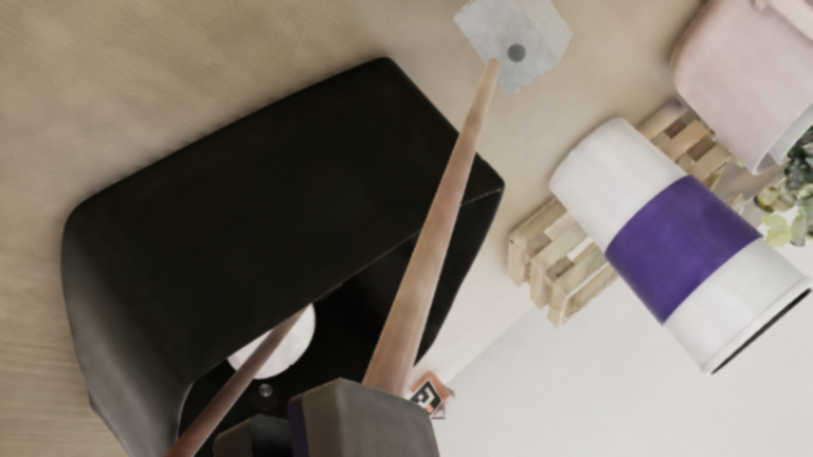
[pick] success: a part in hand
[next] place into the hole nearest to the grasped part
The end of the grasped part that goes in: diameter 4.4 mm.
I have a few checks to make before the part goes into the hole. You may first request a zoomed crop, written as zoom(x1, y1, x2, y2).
zoom(460, 10, 570, 120)
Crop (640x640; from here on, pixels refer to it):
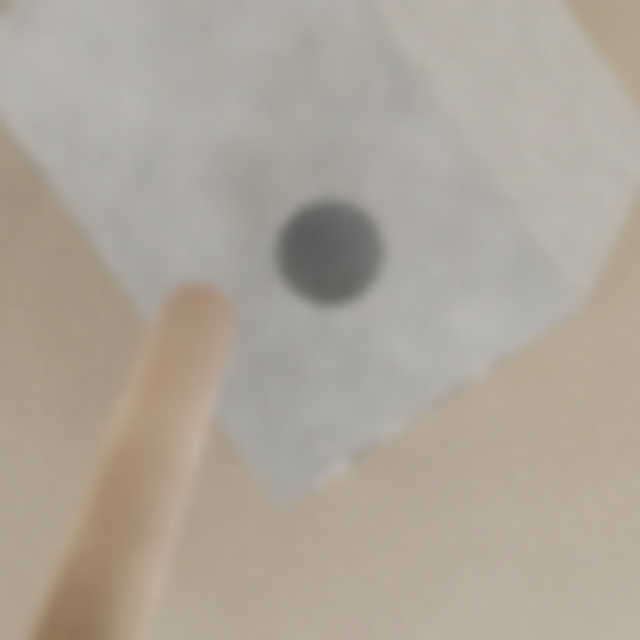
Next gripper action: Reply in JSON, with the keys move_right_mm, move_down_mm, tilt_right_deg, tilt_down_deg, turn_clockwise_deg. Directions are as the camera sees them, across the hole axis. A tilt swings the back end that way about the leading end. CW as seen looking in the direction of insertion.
{"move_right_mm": 5.2, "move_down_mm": -1.7, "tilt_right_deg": -4, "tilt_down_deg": -5, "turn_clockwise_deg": 0}
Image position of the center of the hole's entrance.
(329, 253)
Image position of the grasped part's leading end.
(198, 316)
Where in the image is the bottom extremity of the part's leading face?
(197, 355)
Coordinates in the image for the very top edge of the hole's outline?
(332, 199)
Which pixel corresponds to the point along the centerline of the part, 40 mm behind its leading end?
(104, 590)
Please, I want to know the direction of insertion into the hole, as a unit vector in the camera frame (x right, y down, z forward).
[0.24, -0.36, 0.90]
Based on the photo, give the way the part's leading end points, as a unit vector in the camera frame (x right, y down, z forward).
[0.18, -0.45, 0.88]
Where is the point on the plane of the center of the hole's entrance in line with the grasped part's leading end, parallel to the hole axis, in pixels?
(225, 281)
